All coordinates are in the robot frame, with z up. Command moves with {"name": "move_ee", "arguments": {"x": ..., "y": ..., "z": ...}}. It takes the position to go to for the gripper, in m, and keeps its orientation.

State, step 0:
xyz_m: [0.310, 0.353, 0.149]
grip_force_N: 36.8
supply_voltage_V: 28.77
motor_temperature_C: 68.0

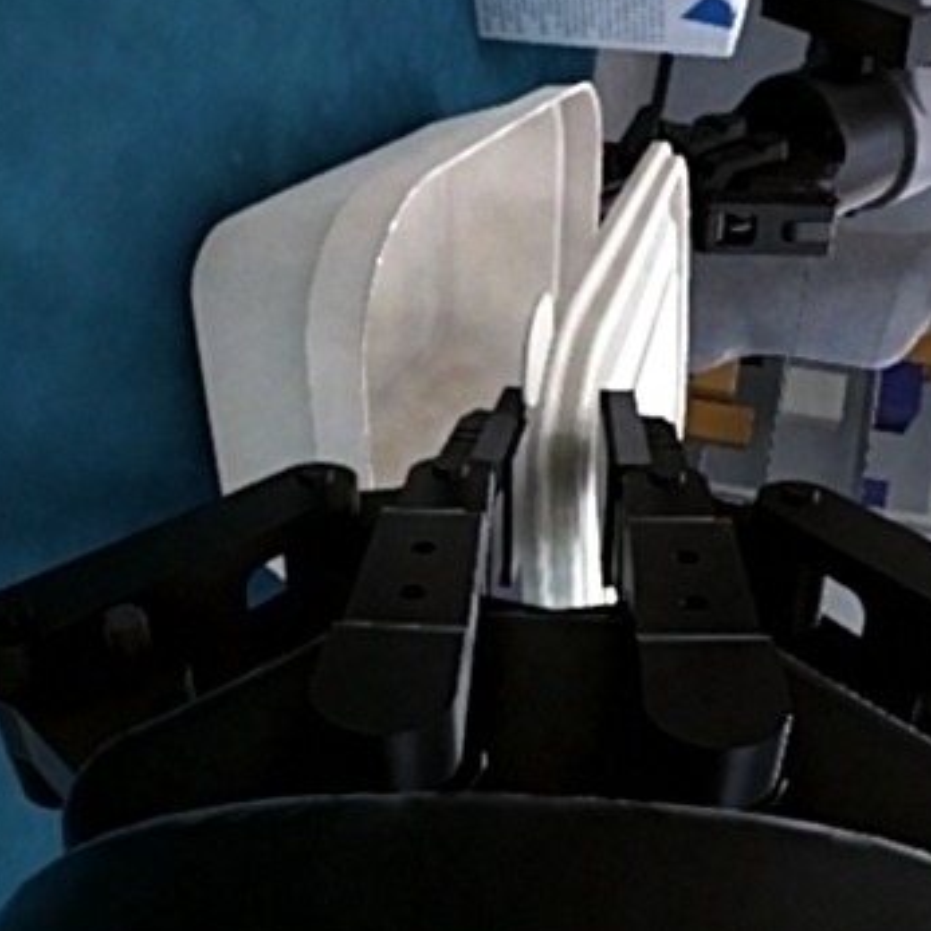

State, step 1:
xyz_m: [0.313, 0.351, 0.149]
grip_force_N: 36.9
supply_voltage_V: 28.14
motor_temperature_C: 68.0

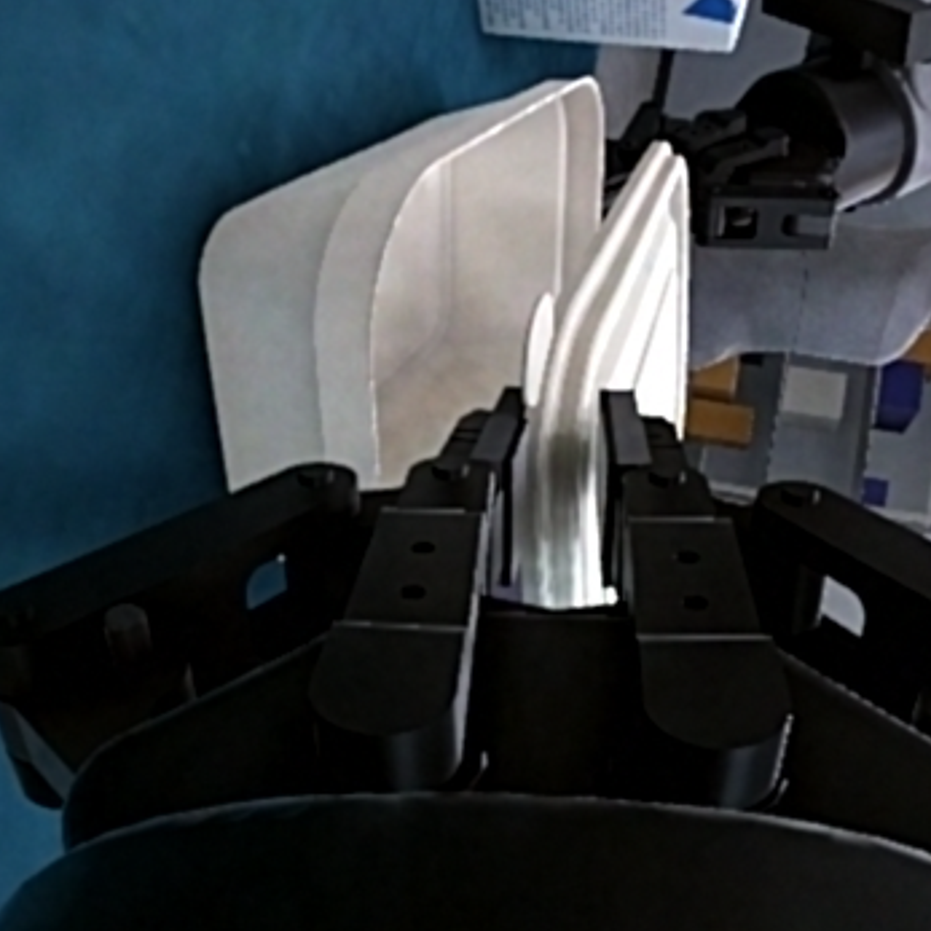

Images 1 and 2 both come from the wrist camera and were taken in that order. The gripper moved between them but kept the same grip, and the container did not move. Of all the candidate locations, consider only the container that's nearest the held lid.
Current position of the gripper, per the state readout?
[0.313, 0.351, 0.149]

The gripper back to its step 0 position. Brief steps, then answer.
Now at [0.313, 0.351, 0.149]
Move by [-0.003, 0.002, 0.000]
x: 0.313 - 0.003 = 0.310
y: 0.351 + 0.002 = 0.353
z: 0.149 + 0.000 = 0.149
Final answer: {"name": "move_ee", "arguments": {"x": 0.310, "y": 0.353, "z": 0.149}}

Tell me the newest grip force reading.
36.9 N
